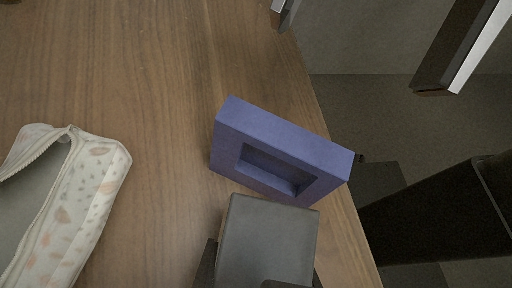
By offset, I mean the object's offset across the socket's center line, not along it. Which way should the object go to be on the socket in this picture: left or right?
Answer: left

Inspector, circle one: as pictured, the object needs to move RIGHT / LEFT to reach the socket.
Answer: Left

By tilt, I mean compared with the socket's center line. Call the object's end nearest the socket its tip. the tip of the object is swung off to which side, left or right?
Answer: left

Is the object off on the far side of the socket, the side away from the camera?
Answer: No

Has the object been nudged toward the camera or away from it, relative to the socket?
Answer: Toward it

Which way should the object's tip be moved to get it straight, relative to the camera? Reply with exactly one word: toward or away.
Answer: away

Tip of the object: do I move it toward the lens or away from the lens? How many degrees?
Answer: Away from the lens, 14°
